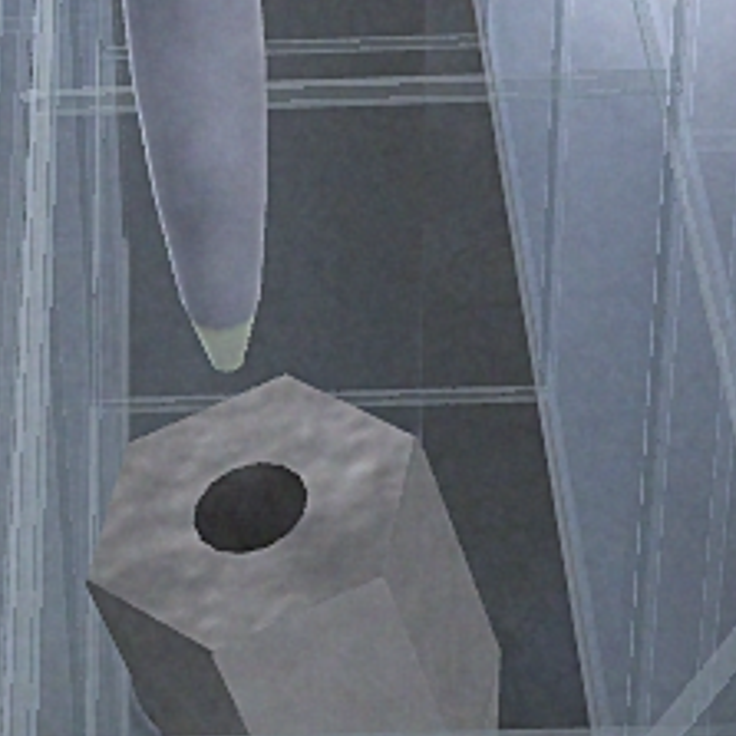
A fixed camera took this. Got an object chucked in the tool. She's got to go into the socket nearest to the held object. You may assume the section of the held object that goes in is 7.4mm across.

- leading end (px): [227, 361]
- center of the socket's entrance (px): [250, 507]
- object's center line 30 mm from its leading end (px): [199, 68]
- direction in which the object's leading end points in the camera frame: [0.11, 0.78, 0.62]
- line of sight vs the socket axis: 44°
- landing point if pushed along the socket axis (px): [270, 461]
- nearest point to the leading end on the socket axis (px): [206, 407]
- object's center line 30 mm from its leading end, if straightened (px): [117, 105]
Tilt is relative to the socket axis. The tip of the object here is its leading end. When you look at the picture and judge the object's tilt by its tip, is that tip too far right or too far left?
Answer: The tip is too far left.
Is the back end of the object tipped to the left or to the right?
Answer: right
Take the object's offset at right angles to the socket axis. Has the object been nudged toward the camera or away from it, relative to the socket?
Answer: Away from it
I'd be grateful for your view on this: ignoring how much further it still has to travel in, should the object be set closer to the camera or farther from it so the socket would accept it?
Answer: closer
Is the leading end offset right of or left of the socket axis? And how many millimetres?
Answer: right, 3.1 mm
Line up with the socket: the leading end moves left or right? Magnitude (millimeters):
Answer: left, 3.1 mm
